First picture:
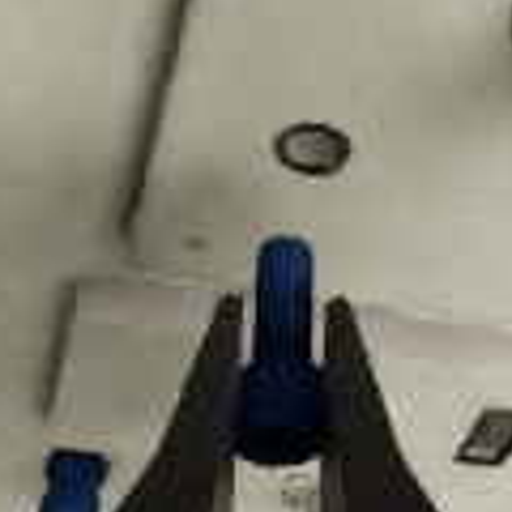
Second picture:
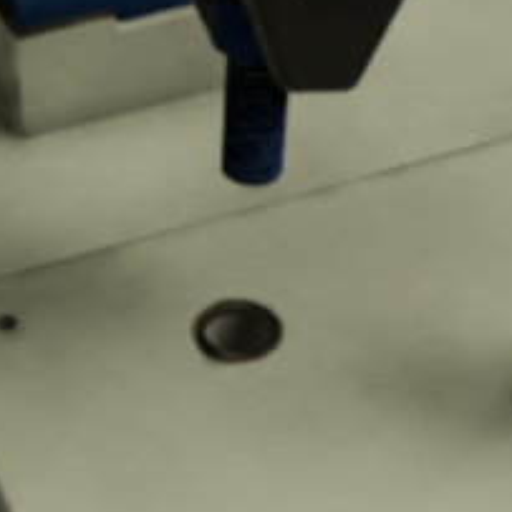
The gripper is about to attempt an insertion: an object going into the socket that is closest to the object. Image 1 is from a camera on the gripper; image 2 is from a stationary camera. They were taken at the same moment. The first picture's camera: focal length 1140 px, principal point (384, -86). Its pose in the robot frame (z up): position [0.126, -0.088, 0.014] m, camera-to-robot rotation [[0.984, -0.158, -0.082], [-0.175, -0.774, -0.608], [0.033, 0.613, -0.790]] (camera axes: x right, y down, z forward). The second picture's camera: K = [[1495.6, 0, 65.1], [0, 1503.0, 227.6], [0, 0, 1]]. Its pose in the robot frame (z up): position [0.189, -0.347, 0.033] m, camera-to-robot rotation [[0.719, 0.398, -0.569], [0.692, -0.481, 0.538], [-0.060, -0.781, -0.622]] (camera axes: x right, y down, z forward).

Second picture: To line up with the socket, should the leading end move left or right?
left
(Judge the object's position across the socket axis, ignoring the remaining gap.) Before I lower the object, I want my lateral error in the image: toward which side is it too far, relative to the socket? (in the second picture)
The right.
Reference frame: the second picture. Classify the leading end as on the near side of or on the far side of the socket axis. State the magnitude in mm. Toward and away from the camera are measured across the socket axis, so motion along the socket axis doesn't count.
far side, 5.8 mm
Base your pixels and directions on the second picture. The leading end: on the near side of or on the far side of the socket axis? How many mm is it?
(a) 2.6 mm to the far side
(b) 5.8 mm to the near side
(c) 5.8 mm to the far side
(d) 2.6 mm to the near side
c
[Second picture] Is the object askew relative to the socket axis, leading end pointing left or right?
left
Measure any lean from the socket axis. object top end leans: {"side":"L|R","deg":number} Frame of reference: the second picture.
{"side":"R","deg":2}
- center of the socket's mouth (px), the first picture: (313, 150)
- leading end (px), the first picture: (286, 253)
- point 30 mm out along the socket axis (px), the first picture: (309, 316)
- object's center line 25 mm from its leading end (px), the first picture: (280, 419)
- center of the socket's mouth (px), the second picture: (236, 330)
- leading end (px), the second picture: (251, 170)
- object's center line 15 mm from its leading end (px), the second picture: (257, 72)
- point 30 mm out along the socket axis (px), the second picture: (239, 154)
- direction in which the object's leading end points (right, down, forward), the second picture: [0.03, 0.79, 0.61]
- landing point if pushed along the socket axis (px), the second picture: (248, 303)
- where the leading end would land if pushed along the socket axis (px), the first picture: (291, 129)
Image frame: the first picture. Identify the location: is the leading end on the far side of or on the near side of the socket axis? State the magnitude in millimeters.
near side, 4.8 mm
